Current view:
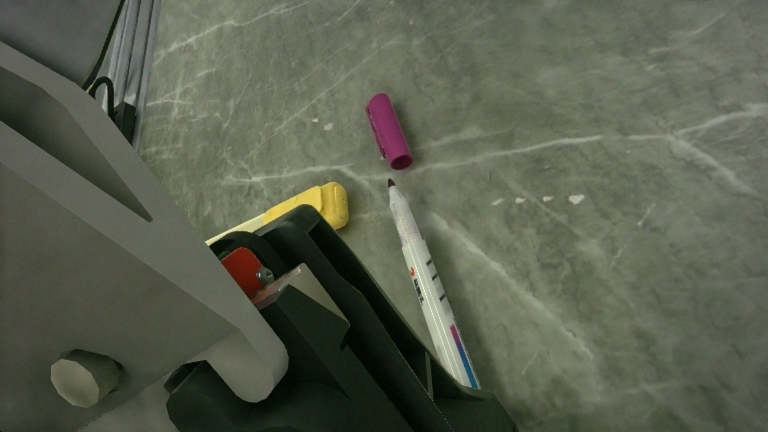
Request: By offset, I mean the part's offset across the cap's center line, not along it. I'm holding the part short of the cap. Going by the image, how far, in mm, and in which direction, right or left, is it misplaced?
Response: 8 mm, left

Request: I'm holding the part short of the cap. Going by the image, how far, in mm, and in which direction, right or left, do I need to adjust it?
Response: 8 mm, right

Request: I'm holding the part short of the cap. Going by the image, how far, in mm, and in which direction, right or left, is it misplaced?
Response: 8 mm, left

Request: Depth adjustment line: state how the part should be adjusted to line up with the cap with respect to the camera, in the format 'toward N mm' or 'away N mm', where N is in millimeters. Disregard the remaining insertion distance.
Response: away 3 mm
